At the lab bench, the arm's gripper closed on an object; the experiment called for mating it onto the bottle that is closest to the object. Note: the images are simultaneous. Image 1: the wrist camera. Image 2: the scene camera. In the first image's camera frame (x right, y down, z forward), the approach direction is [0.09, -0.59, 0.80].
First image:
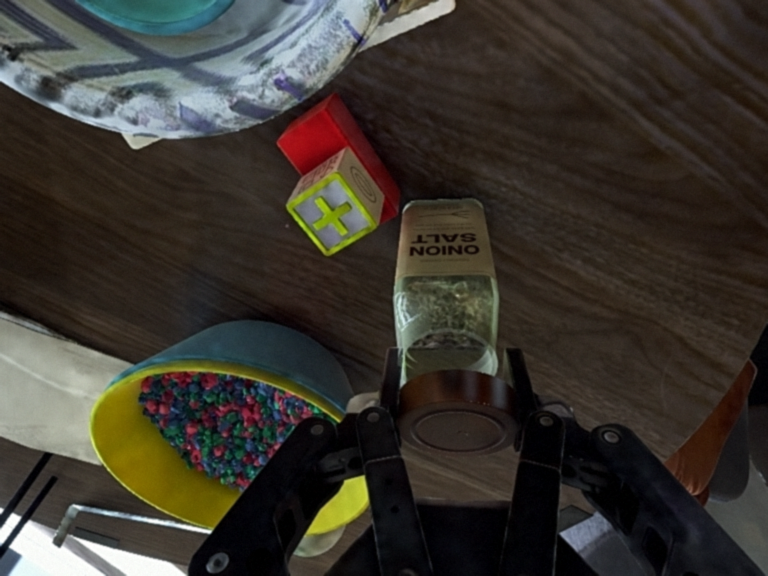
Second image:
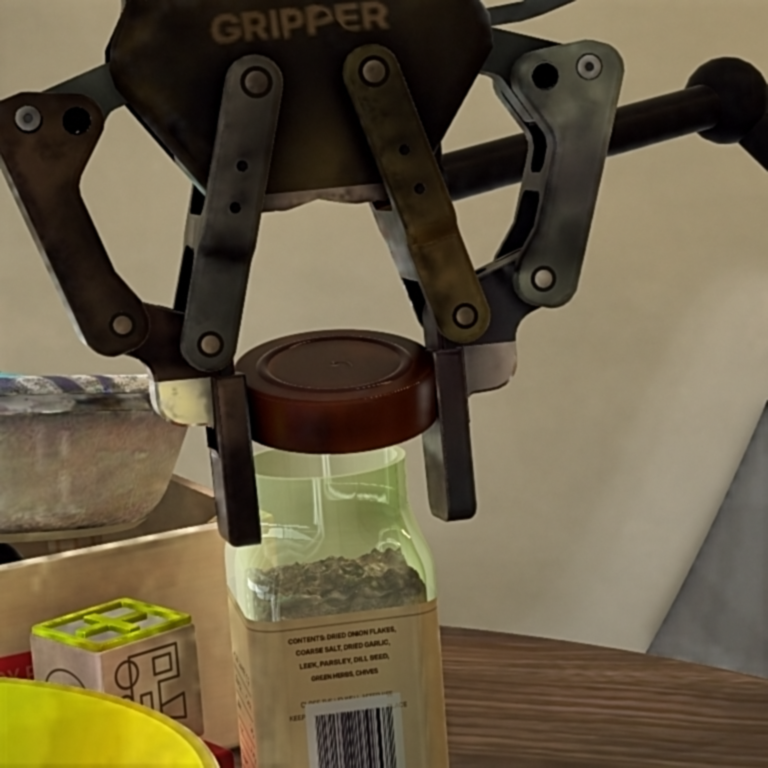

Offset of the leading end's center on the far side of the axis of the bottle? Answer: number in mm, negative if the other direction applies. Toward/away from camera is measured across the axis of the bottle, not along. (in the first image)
+7.8
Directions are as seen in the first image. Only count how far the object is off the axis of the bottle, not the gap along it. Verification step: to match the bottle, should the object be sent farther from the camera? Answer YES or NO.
NO
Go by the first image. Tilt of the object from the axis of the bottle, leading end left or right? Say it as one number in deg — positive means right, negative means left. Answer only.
+1
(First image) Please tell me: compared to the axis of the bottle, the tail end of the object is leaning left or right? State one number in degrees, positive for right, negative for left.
-1
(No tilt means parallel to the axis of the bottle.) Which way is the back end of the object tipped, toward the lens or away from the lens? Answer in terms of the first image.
Away from the lens
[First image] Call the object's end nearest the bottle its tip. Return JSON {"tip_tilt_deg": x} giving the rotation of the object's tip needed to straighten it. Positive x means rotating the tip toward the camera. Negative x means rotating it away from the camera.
{"tip_tilt_deg": -10}
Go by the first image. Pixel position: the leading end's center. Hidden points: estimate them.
(456, 402)
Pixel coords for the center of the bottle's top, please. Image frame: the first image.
(447, 365)
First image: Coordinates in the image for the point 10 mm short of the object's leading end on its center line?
(457, 426)
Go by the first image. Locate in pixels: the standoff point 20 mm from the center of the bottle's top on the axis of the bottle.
(448, 406)
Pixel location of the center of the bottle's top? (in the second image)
(320, 459)
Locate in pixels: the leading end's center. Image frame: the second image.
(336, 414)
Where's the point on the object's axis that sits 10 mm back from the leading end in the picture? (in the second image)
(334, 372)
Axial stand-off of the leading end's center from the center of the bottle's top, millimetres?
11.3 mm
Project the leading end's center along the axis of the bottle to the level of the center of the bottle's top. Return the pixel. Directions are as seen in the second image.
(340, 464)
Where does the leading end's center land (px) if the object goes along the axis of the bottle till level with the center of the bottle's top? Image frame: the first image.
(455, 379)
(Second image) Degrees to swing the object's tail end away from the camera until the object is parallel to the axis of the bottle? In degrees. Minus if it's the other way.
+10
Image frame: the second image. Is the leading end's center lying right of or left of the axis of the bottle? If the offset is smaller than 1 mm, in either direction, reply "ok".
right
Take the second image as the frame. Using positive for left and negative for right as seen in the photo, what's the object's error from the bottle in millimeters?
-4.5 mm
